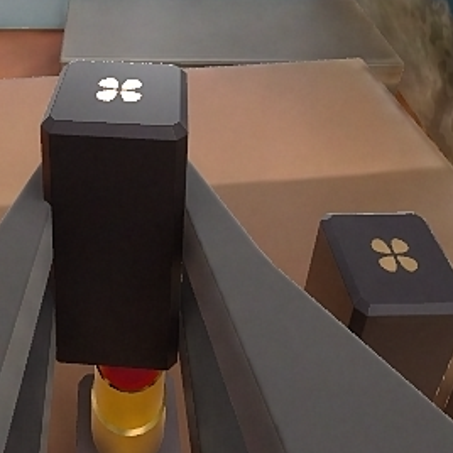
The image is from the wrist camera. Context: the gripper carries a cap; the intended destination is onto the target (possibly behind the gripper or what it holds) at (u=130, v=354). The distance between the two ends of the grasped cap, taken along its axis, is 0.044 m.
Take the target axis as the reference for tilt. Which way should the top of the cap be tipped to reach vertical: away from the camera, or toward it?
toward
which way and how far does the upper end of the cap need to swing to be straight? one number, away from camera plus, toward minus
-7.4°
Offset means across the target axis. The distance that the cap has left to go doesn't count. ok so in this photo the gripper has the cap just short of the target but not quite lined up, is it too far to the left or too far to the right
too far to the left
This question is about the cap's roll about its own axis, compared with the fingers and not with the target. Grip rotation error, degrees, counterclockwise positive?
-7.1°
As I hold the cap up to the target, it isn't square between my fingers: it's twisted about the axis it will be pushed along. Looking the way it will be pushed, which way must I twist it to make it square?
Counterclockwise
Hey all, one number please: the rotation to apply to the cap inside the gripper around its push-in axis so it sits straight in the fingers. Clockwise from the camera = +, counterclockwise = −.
-7.1°
